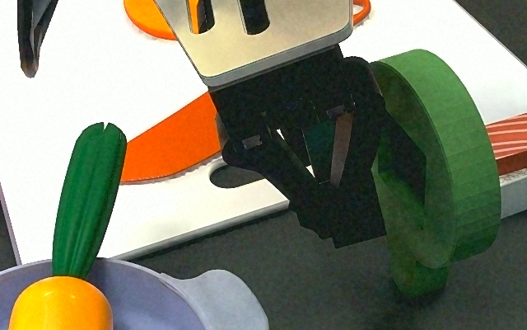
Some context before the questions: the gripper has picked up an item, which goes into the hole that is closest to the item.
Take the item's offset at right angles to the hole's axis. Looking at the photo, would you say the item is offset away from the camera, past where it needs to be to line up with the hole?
Yes
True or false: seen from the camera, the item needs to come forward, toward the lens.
True
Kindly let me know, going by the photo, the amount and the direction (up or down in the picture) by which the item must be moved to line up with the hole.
Down, 2 mm
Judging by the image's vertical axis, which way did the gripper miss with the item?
Up
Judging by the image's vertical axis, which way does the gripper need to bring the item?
Down
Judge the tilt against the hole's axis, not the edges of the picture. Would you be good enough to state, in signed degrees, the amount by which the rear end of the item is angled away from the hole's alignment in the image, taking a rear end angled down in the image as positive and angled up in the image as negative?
-3°
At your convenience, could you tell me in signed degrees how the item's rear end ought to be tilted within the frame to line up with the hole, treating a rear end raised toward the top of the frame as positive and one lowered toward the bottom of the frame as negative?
-3°
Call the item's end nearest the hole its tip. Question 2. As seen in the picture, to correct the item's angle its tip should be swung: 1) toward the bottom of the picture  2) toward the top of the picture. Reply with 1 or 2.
2
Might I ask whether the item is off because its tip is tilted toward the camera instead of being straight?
Yes
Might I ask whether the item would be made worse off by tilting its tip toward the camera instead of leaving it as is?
Yes
